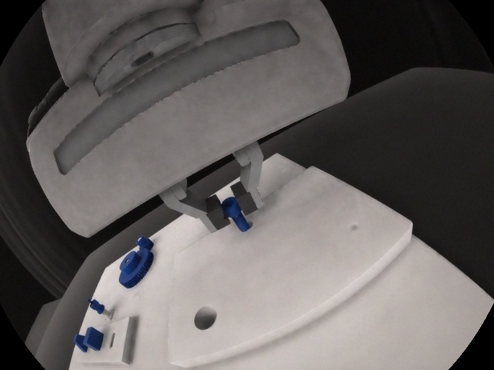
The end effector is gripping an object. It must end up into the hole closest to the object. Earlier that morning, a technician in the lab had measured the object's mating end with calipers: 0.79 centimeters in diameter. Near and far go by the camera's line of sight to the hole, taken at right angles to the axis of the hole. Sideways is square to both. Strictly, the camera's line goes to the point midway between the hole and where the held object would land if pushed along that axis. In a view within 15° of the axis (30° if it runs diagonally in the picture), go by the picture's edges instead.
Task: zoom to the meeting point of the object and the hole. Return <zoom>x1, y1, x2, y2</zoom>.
<zoom>190, 170, 290, 270</zoom>
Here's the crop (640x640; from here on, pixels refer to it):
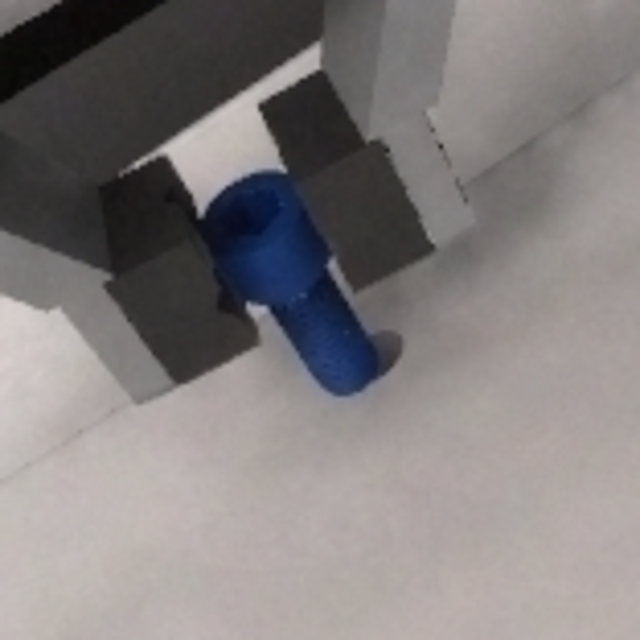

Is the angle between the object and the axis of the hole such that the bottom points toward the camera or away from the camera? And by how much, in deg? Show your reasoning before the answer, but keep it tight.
If it were straight, the object would be seen about 56° from end-on
It's seen about 43° from end-on
Its top leans 56 - 43 = 13° toward the camera, so its bottom points away from the camera
So: 13 degrees away

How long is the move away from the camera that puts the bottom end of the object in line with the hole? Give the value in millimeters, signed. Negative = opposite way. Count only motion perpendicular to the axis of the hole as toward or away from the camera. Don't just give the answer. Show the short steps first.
Bottom at (348, 369), hole at (370, 357)
Gap along the axis ≈ 1.4 mm
Pushed straight in, it lands at (354, 376)
Its miss has a component of 5.7 px toward the camera
Scale that way ≈ 4.73 px/mm
Offset = 5.7 / 4.73 = 1.2 mm
So: 1.2

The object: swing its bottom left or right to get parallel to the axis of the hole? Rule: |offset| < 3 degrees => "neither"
Right

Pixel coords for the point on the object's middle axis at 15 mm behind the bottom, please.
(298, 290)

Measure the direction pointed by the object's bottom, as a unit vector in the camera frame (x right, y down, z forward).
[0.35, 0.72, 0.59]
